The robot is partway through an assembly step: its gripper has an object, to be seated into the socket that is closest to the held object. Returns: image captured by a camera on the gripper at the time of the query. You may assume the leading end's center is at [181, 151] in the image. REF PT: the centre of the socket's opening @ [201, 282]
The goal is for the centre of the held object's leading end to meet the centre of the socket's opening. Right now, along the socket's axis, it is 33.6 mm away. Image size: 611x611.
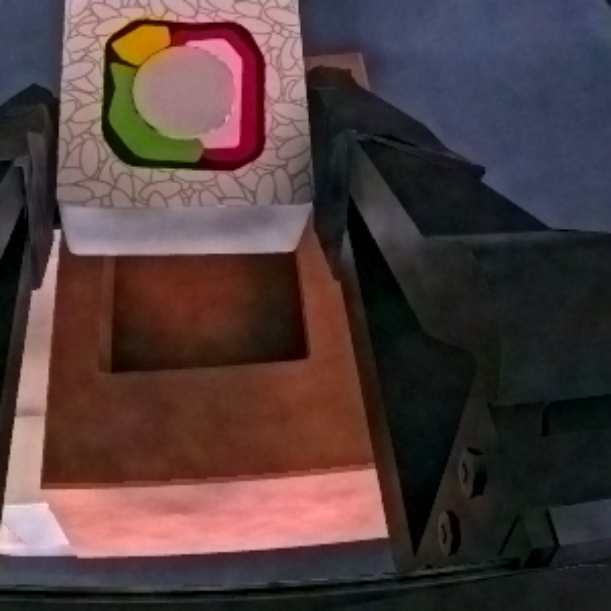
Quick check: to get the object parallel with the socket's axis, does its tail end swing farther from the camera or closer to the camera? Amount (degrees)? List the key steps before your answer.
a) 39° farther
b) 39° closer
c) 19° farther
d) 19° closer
If it were straight, the object would be seen about 44° from end-on
It's seen about 25° from end-on
Its tail end leans 44 - 25 = 19° closer to the camera, so its leading end points farther from the camera
Answer: c
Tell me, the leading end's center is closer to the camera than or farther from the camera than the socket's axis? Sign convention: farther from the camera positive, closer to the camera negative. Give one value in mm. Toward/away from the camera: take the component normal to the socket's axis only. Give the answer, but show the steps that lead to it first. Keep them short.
Leading end at [181, 151], socket at [201, 282]
Gap along the axis ≈ 33.6 mm
Pushed straight in, it lands at [199, 270]
Its miss has a component of 12.4 px farther from the camera
Scale that way ≈ 4.11 px/mm
Offset = 12.4 / 4.11 = 3.0 mm
Answer: 3.0
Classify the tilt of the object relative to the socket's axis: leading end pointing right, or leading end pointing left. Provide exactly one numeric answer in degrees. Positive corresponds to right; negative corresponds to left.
-5
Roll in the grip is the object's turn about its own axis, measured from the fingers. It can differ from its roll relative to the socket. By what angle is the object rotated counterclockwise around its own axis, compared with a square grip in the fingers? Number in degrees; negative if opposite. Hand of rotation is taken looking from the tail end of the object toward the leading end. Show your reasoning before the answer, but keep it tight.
Across its leading end, its midline runs from [71, 151] to [290, 149]
Square in the fingers, that would run from [71, 151] to [290, 150]
So it's rolled about 0°
Answer: 0
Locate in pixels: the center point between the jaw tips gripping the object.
[180, 104]
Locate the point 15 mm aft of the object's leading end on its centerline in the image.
[182, 111]
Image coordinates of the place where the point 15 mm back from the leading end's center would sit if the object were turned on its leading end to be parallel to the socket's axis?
[171, 86]
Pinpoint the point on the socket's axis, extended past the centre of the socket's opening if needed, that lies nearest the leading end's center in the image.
[182, 164]
